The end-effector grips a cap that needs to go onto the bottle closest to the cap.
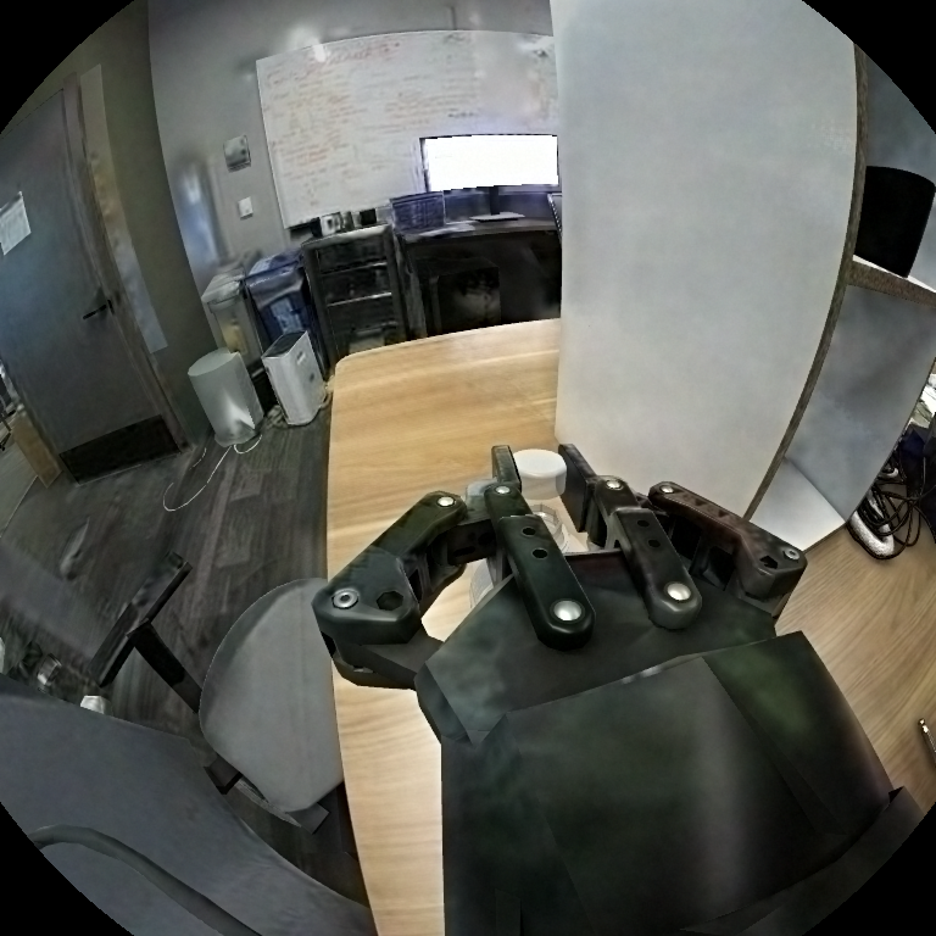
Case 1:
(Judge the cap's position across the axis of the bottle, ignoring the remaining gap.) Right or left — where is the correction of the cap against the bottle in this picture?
Right
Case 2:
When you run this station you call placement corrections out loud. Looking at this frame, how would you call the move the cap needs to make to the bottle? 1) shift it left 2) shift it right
2
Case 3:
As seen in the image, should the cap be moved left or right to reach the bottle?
Right
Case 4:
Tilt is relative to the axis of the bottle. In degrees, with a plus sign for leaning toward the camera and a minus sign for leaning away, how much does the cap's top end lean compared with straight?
-15°
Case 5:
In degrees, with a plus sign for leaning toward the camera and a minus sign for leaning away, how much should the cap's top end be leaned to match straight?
+15°
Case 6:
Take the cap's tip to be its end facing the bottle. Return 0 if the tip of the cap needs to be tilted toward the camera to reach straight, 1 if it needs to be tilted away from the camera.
1
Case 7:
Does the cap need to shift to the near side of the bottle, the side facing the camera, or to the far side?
near
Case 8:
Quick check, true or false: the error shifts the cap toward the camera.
False
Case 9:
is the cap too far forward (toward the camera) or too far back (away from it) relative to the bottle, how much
too far back, 11.3 mm
